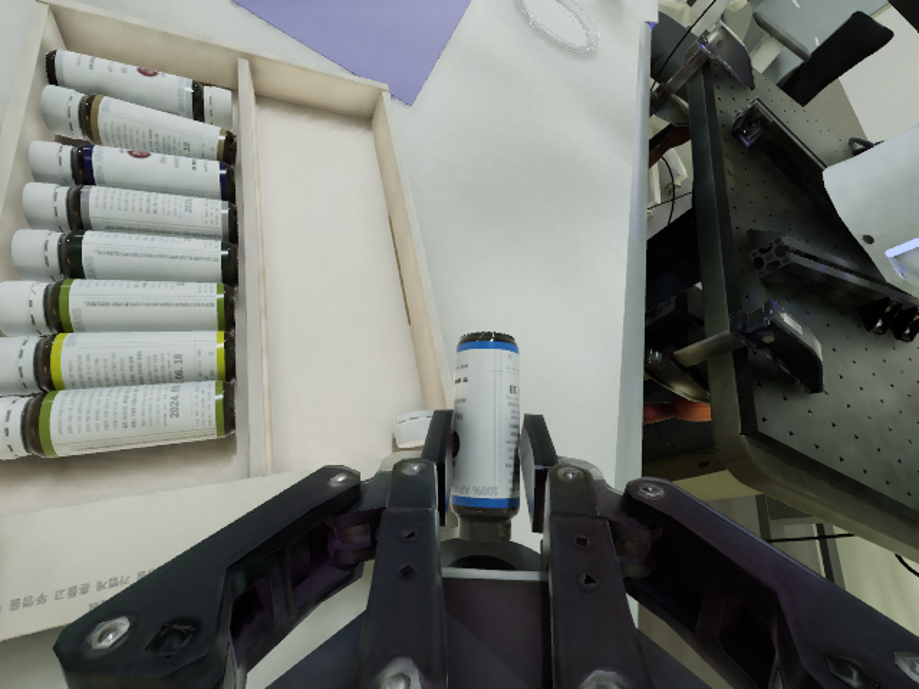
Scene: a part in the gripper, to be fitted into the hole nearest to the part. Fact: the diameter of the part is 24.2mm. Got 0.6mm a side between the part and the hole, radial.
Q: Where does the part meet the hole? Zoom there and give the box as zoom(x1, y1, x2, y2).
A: zoom(220, 230, 650, 660)
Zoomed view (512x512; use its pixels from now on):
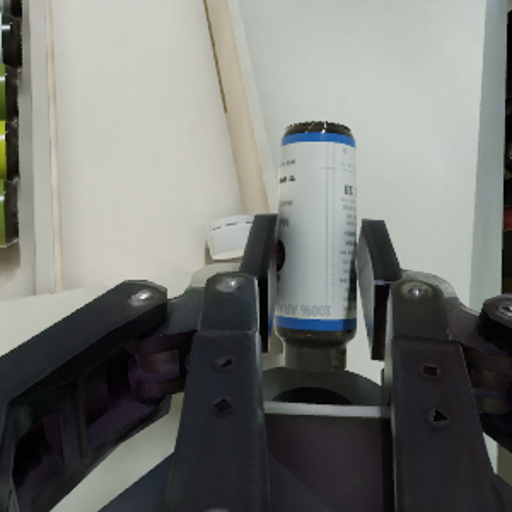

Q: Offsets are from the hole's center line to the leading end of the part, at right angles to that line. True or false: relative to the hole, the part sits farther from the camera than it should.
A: True

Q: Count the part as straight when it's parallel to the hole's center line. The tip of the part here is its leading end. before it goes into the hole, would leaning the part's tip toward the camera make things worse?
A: yes

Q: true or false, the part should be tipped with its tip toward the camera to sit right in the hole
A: false
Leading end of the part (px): (314, 365)
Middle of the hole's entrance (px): (311, 413)
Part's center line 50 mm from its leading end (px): (317, 191)
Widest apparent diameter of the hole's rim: 95 px
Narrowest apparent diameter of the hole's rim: 59 px
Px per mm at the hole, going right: 3.7
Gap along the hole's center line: 8 mm
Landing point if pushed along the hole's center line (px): (314, 393)
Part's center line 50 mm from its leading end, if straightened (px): (317, 193)
